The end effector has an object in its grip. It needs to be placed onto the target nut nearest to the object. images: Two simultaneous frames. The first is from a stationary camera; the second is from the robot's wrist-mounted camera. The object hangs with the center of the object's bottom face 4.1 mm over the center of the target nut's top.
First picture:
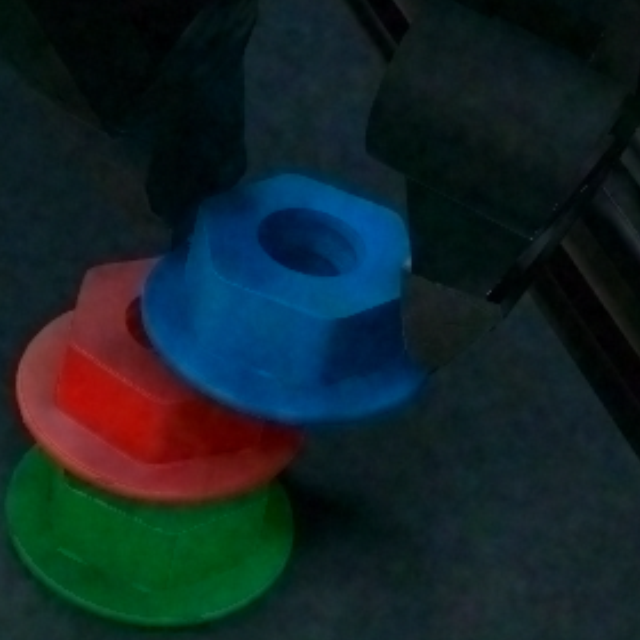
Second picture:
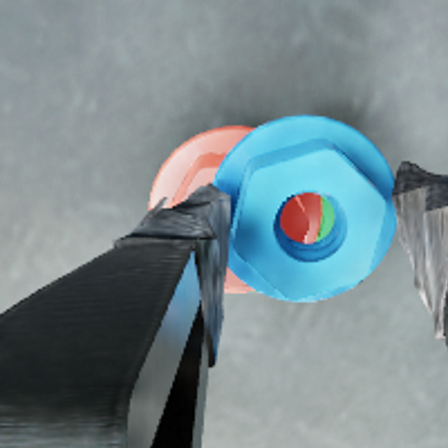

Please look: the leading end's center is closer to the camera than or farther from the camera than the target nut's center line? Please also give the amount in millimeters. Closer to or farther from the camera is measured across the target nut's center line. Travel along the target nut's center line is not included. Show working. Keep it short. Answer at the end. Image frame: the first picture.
The first picture: leading end at (289, 329), target nut at (179, 323)
The second picture: leading end at (303, 209), target nut at (238, 229)
Let g be the gap along the axis, d the offset away from the first picture's camera, and s the offset to the right in the first picture
s ≈ 12.5 mm
In the first picture it looks 1.8 mm out along the axis: 0.74 g + 0.67 d - 0.02 s = 1.8
In the second picture it looks -1.8 mm out along the axis: 0.31 g - 0.88 d - 0.36 s = -1.8
Solving: g = 4.2 mm, d = -1.6 mm
So: 1.6 mm closer
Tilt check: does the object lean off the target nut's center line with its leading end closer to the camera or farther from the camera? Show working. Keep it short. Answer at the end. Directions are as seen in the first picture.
If it were straight, the object would be seen about 49° from end-on
It's seen about 52° from end-on
Its tail end leans 52 - 49 = 3° farther from the camera, so its leading end points closer to the camera
So: Closer
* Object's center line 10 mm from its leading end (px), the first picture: (307, 261)
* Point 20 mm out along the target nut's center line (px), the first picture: (206, 191)
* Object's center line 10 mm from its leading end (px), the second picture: (309, 222)
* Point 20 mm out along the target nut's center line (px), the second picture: (243, 266)
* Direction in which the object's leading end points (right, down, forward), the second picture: [-0.01, -0.16, 0.99]
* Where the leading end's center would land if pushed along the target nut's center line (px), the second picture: (301, 202)
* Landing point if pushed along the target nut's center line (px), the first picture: (283, 355)
